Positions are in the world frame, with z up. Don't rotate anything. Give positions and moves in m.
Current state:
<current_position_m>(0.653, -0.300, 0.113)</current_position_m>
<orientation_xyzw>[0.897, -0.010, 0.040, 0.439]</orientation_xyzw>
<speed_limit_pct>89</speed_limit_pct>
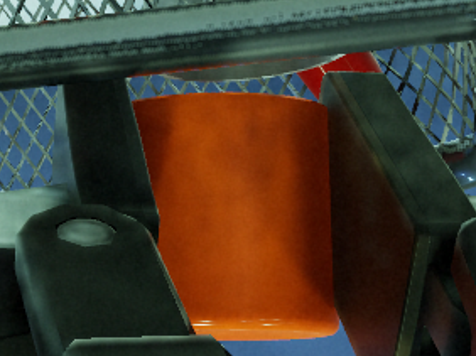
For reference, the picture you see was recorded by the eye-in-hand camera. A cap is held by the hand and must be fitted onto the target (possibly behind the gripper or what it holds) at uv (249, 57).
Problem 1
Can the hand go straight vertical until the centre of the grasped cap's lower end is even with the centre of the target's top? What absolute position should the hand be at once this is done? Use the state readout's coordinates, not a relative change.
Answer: (0.653, -0.300, 0.106)
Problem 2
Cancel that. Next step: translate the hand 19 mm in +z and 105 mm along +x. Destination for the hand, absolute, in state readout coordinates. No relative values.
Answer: (0.758, -0.300, 0.132)
